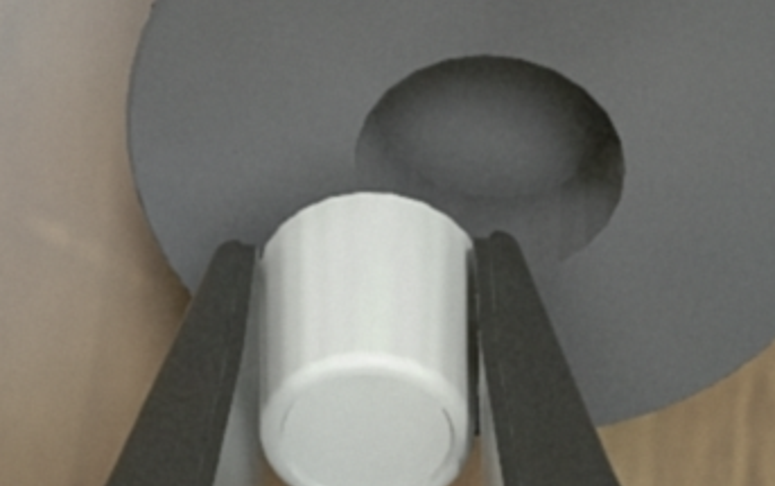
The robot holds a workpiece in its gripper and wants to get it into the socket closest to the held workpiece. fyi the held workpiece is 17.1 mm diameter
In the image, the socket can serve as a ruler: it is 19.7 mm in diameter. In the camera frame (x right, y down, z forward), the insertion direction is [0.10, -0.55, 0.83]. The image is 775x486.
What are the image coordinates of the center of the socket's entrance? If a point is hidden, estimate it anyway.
x=488, y=170

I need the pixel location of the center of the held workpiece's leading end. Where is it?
x=370, y=279

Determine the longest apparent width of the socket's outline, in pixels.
271

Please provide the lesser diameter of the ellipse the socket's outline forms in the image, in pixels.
220

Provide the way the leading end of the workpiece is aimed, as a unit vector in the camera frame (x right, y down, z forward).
[0.01, -0.56, 0.83]

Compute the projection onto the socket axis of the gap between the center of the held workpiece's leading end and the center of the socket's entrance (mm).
2.0

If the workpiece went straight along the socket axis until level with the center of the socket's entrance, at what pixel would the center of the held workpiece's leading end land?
x=373, y=263

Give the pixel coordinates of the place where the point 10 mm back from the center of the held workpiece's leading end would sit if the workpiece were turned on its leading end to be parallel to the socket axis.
x=356, y=368

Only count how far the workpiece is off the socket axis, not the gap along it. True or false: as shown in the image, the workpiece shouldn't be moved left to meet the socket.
True

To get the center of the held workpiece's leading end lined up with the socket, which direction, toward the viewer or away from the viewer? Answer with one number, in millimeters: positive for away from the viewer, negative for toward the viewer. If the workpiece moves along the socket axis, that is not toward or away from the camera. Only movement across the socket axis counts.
-10.0

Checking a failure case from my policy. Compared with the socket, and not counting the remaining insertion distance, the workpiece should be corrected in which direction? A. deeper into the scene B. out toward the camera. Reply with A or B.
B

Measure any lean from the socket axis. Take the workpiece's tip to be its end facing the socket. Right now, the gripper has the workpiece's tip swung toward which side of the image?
Left
